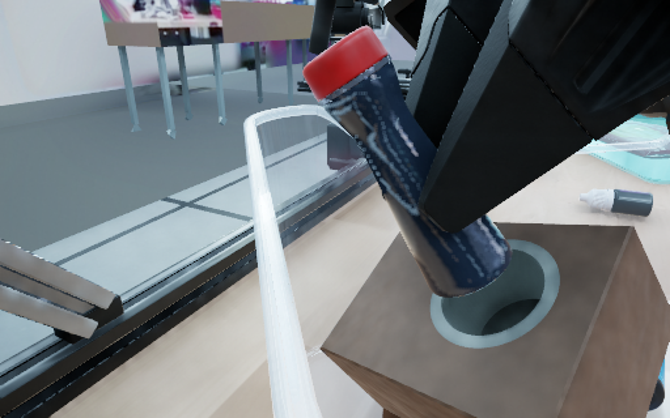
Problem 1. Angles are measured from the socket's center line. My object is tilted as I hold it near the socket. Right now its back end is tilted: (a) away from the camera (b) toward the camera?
a
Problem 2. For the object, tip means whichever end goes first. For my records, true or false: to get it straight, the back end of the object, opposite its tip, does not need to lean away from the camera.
True
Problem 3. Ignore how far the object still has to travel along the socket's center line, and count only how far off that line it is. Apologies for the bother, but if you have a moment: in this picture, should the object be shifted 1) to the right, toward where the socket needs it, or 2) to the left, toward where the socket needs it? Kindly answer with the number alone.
1
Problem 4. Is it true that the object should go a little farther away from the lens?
No
